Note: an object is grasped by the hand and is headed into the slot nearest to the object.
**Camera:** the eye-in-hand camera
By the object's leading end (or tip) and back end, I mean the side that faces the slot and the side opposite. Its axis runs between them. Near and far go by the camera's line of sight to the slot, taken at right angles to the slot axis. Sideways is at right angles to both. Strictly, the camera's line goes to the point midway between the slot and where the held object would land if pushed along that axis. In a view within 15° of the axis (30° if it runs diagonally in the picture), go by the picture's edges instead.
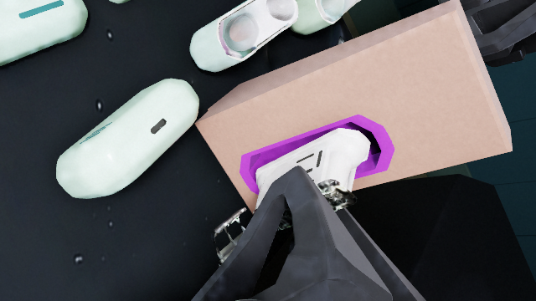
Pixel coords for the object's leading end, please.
x=309, y=161
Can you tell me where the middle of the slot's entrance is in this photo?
x=309, y=162
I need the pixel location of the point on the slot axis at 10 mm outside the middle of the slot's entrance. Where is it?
x=302, y=175
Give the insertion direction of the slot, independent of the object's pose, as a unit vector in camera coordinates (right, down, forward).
[0.37, -0.50, 0.78]
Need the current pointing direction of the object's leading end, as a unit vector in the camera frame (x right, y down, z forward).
[0.23, -0.73, 0.65]
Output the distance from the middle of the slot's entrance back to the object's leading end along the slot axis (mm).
4
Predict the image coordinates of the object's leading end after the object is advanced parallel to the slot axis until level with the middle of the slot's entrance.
x=312, y=156
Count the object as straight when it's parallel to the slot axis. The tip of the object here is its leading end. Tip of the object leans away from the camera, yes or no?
No
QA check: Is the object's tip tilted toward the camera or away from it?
The tip is tilted 12° toward the camera.
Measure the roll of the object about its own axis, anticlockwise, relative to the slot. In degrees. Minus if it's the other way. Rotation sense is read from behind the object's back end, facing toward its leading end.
+10
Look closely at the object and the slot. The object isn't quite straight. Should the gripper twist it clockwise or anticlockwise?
clockwise
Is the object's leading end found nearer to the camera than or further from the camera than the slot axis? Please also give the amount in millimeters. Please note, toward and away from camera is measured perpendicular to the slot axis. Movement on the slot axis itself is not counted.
3 mm nearer
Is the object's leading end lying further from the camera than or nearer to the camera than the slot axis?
nearer
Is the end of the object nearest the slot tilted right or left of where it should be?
left
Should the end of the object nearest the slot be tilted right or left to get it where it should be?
right
